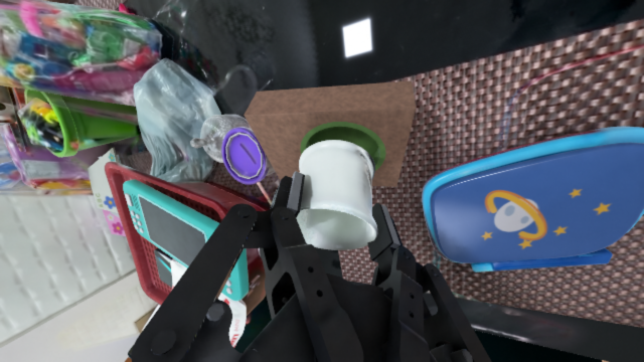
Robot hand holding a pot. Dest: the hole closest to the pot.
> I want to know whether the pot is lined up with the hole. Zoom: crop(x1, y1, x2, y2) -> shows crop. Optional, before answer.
crop(220, 40, 430, 250)
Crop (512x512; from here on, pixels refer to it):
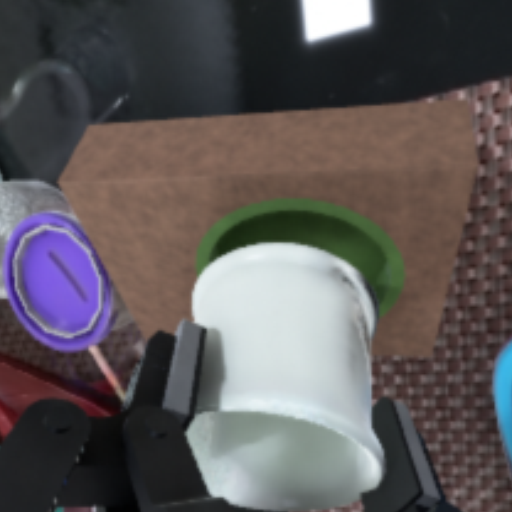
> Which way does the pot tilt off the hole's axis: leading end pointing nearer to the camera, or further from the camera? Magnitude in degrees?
4 deg further
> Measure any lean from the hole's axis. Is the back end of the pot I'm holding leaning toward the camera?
Yes.
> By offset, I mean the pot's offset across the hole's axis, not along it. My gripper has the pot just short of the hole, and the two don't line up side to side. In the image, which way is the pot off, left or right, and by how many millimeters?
Left, 3 mm
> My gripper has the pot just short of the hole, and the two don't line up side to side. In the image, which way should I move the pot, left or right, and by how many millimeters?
Right, 3 mm
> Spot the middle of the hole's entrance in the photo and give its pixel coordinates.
(297, 280)
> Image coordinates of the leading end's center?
(284, 309)
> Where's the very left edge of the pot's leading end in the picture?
(194, 299)
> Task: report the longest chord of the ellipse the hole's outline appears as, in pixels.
183
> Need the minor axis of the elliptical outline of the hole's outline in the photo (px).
121
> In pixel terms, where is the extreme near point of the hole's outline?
(306, 209)
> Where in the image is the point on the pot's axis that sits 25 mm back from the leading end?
(276, 366)
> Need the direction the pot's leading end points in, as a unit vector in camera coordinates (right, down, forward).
[0.14, -0.78, 0.61]
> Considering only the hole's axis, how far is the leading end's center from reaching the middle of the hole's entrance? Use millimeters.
15 mm
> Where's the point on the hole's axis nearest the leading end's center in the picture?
(293, 311)
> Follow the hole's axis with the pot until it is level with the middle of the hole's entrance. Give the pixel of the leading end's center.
(288, 278)
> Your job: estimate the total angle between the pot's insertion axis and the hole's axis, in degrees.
4
